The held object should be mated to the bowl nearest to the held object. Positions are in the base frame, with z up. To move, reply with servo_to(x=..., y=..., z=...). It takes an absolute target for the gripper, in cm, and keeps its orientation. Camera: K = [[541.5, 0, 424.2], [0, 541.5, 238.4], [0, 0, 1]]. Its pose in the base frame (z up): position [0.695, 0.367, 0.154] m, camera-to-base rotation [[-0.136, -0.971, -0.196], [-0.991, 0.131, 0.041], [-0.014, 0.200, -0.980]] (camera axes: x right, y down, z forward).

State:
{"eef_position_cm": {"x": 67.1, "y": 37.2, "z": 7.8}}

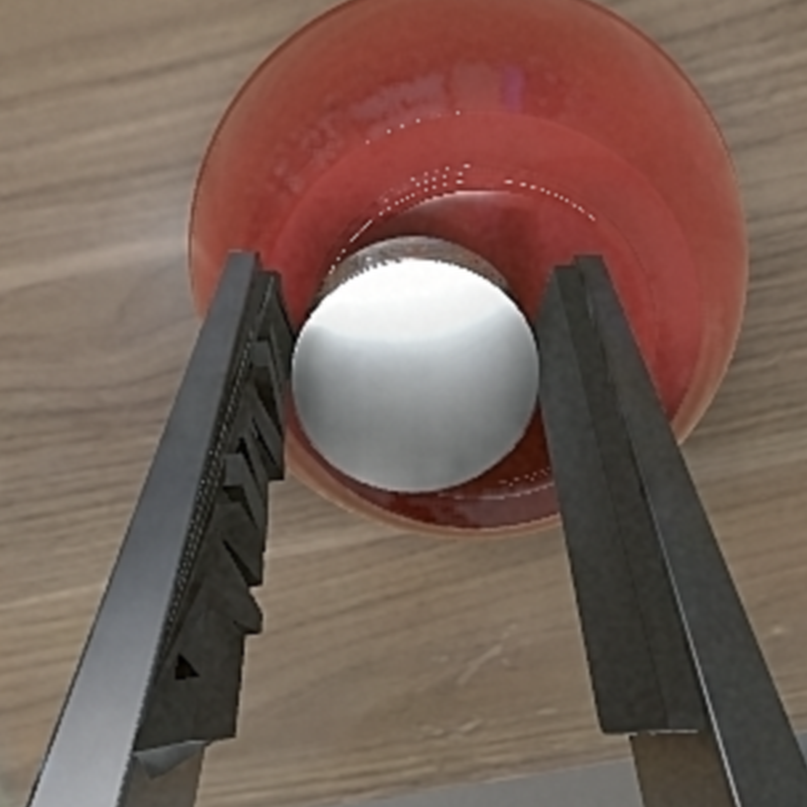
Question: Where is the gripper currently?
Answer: {"x": 67.1, "y": 37.2, "z": 7.8}
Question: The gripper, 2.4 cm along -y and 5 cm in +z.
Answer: servo_to(x=67.1, y=34.8, z=12.8)
